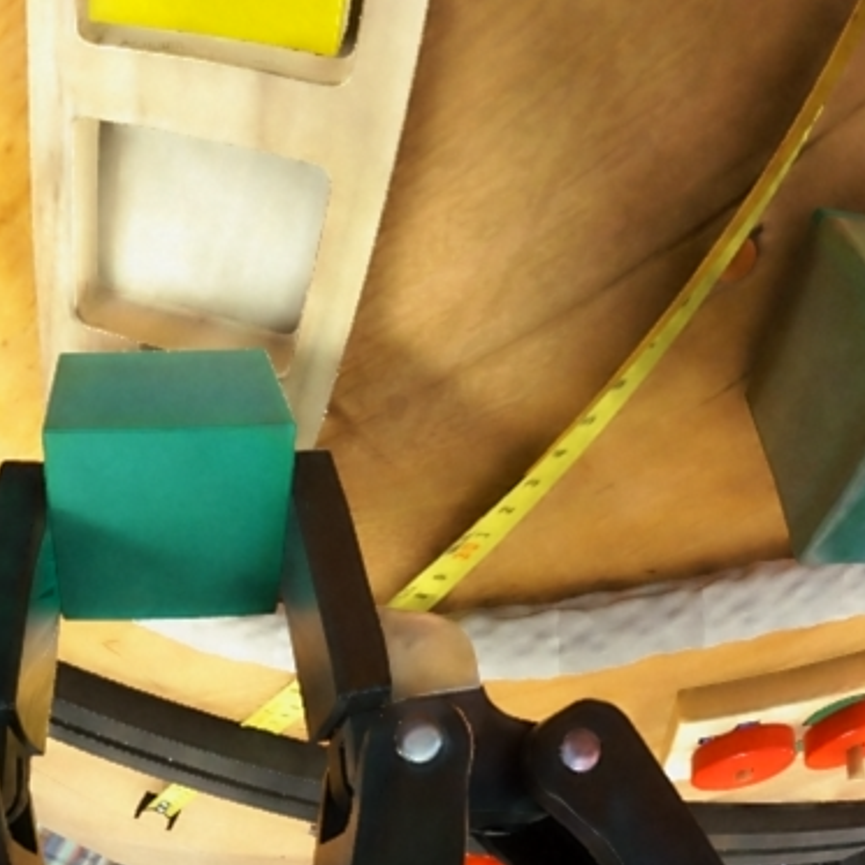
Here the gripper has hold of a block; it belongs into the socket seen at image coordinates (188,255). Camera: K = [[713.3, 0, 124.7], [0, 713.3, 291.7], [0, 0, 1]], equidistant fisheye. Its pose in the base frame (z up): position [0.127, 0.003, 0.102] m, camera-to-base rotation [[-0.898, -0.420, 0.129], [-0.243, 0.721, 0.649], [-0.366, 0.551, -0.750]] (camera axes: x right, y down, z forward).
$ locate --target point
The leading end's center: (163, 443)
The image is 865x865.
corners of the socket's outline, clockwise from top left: (74, 113), (335, 168), (286, 382), (74, 323)
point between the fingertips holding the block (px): (166, 481)
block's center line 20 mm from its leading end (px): (169, 519)
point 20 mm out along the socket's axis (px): (142, 334)
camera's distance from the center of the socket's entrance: 10.9 cm
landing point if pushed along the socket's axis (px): (189, 388)
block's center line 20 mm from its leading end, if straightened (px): (117, 539)
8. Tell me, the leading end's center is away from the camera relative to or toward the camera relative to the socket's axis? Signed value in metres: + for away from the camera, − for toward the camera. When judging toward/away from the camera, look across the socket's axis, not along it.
0.0256
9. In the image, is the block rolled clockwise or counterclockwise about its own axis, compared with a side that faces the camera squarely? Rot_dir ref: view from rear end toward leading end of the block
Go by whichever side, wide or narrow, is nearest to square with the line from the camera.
clockwise
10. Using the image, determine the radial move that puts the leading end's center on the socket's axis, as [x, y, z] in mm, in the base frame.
[9.0, -26.0, 0.0]
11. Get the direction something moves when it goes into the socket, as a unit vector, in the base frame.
[0.00, 0.00, -1.00]
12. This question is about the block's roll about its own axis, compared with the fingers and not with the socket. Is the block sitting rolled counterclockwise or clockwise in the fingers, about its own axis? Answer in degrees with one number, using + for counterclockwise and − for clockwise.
-1.3
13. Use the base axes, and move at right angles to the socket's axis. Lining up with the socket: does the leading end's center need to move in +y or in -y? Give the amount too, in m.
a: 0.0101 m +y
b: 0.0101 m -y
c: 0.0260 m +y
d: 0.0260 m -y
d
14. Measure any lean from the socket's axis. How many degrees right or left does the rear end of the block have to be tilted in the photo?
13.8° left.
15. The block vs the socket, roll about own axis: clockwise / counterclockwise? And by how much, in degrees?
counterclockwise, 7.2°
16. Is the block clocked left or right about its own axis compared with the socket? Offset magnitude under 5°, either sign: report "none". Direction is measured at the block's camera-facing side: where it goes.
left
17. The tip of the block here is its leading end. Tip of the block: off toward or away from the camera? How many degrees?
Away, 22.9°
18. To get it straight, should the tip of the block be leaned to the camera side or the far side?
Lean it 22.9° to the camera side.
